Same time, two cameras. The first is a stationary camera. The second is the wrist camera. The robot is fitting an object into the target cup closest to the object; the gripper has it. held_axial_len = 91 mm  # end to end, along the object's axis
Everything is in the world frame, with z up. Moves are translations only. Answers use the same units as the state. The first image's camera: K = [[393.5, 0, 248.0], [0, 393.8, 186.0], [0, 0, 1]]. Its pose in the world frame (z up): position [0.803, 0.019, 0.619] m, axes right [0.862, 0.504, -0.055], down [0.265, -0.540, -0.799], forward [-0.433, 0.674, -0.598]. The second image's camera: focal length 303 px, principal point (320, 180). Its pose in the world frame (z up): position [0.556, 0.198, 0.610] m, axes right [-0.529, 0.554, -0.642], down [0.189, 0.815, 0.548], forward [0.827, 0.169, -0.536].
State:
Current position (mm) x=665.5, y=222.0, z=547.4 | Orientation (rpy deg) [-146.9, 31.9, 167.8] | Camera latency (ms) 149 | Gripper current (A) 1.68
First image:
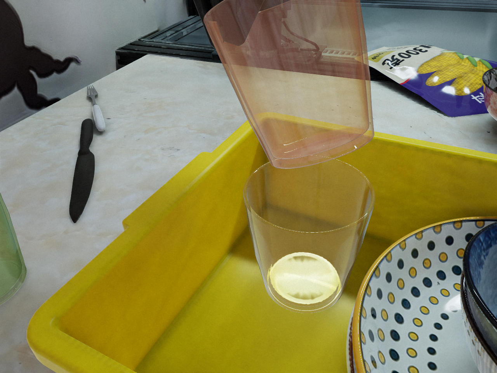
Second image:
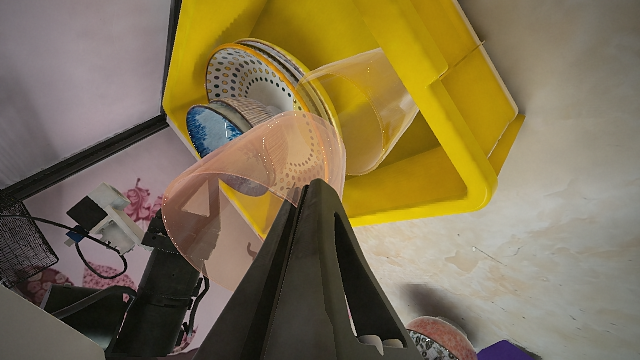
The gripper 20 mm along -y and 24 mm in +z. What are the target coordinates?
x=665.5, y=202.0, z=571.4
